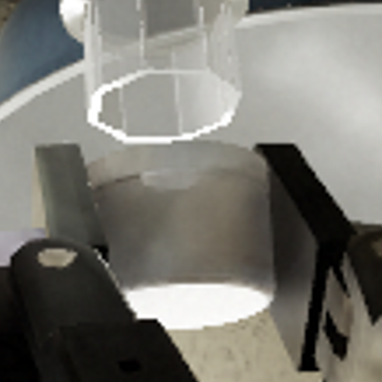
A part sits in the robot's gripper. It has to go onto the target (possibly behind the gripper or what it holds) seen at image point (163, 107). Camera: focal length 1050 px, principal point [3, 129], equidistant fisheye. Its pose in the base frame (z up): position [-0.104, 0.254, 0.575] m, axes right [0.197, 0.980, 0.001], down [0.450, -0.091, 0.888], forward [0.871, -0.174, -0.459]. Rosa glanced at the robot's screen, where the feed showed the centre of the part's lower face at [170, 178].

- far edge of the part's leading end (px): [172, 211]
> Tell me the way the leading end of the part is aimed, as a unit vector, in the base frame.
[-0.05, 0.00, -1.00]
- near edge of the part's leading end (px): [167, 139]
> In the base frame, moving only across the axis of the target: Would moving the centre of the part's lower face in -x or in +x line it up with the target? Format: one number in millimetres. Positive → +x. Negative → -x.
0
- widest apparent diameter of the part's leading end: 196 px
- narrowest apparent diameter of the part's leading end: 72 px
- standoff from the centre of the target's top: 13 mm
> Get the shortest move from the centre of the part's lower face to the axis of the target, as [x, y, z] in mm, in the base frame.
[0.2, -0.1, 0.0]
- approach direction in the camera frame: [0.00, -0.89, 0.46]
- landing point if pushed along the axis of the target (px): [164, 107]
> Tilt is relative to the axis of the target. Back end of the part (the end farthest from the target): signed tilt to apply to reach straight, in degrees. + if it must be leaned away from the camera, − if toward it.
-3°
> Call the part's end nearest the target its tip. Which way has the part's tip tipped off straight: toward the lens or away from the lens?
Toward the lens, by 3°.
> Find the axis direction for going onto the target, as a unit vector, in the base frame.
[0.00, 0.00, -1.00]
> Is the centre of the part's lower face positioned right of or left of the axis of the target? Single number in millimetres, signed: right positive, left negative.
0
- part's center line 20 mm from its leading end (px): [179, 298]
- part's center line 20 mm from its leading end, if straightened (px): [178, 297]
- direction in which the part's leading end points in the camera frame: [-0.01, -0.91, 0.42]
